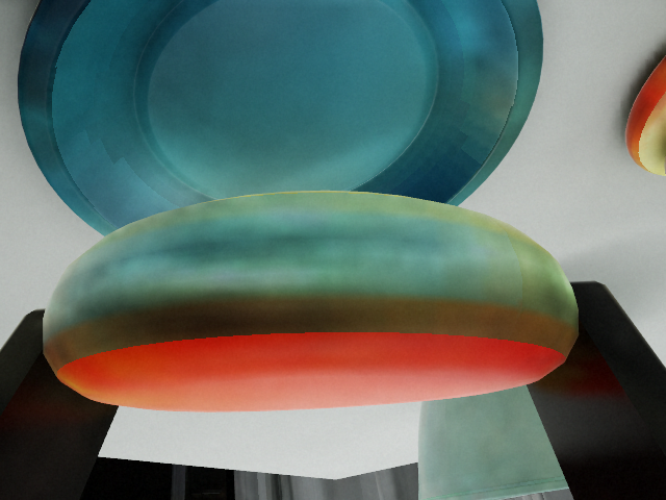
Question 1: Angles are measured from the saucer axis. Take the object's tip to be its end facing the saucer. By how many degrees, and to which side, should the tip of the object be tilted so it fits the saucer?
7° to the left
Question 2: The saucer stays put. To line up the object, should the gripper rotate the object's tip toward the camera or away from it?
Rotate the tip 10° away from the camera.
